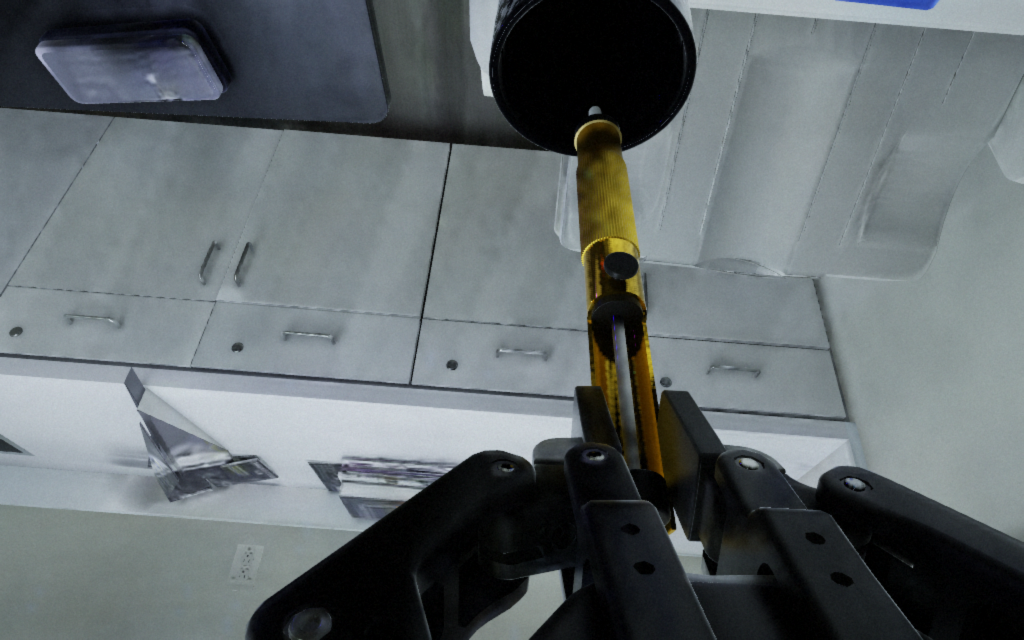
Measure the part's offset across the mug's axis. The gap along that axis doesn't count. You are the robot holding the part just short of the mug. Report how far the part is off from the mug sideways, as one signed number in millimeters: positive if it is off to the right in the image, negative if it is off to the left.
+2 mm
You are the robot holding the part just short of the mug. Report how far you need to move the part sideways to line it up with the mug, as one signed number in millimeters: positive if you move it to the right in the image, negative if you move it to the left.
-2 mm
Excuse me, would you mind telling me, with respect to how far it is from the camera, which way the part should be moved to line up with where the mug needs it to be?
Nearer the camera
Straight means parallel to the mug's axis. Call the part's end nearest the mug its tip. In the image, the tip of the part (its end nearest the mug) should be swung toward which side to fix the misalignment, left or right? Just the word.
right
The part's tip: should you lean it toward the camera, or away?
toward
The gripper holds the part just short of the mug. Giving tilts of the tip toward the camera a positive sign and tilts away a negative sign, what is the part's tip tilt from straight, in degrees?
-8°
